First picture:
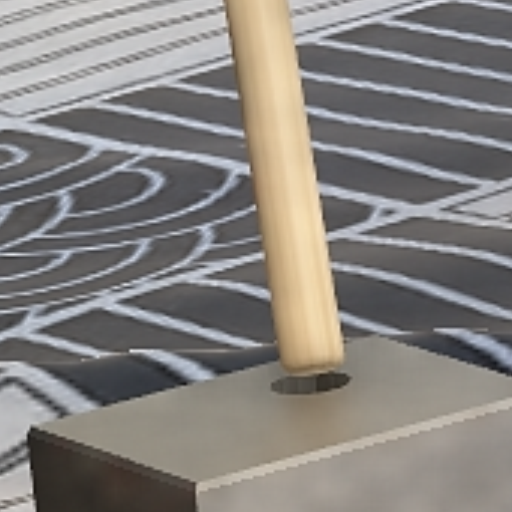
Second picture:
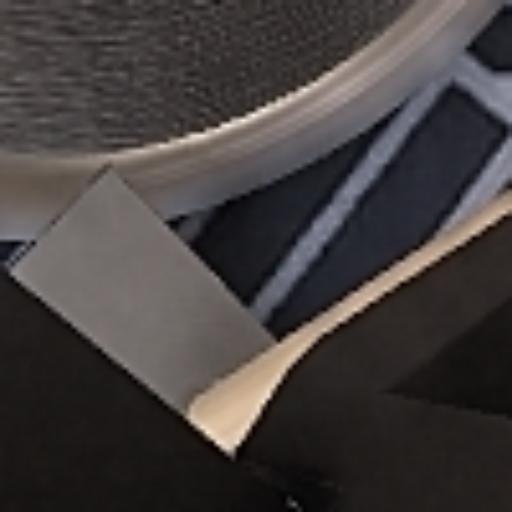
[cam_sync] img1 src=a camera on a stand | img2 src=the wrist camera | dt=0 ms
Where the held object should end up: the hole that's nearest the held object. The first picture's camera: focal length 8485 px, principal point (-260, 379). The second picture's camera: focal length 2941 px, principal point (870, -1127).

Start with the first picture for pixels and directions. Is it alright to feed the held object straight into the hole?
Not yet. Tilt the held object's tail end 3° right and 26° towards the camera, pivoting on its lower end. Then push it straight in.
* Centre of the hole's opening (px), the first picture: (310, 383)
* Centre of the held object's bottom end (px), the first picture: (314, 370)
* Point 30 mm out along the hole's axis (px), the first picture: (268, 3)
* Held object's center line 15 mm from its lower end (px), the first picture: (284, 180)
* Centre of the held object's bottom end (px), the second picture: (210, 425)
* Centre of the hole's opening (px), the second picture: (207, 421)
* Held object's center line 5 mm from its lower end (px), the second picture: (237, 408)
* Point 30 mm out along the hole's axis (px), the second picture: (208, 389)
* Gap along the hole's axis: 1.0 mm
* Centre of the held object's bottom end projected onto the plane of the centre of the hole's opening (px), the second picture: (210, 426)
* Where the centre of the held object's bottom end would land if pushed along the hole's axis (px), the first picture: (315, 381)
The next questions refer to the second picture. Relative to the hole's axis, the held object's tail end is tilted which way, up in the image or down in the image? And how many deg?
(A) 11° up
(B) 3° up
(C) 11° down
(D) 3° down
A
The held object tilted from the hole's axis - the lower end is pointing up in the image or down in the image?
Down
